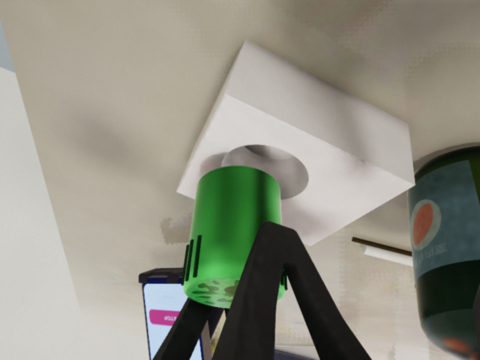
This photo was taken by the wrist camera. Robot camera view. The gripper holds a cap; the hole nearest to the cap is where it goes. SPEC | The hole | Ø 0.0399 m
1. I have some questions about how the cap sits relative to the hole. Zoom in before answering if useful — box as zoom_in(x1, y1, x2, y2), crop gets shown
zoom_in(120, 90, 350, 320)
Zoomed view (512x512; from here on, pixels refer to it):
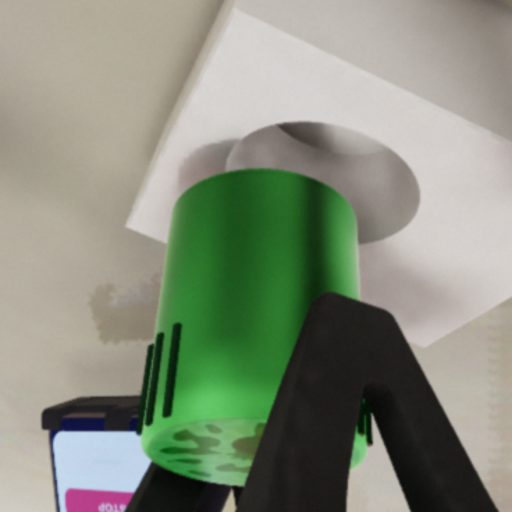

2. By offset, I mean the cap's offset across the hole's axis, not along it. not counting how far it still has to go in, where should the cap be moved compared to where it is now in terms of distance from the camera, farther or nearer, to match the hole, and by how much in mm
nearer, 2 mm

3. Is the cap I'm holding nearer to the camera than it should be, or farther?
It's farther than it should be.

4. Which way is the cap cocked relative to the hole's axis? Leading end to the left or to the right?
Left

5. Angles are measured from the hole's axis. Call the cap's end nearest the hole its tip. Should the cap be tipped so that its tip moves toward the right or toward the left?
Its tip should move toward the right.

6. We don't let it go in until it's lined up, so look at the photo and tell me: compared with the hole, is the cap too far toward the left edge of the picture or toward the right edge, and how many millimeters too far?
Toward the left edge, 9 mm

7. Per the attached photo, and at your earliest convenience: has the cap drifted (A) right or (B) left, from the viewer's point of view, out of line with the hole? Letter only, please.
B

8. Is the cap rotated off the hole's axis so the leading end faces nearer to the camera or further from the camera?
Further

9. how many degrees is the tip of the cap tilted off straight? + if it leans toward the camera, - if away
-2°

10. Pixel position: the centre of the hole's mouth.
(320, 189)

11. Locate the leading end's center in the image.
(263, 225)

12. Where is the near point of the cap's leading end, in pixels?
(274, 167)

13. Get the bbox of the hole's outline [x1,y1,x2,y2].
[225, 121, 420, 245]

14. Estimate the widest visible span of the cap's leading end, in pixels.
185

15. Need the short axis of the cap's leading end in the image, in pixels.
107

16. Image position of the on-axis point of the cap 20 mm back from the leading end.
(259, 316)

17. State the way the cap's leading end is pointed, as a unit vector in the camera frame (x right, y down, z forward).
[0.03, -0.80, 0.60]

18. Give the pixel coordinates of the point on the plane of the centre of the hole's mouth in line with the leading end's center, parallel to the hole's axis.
(275, 183)
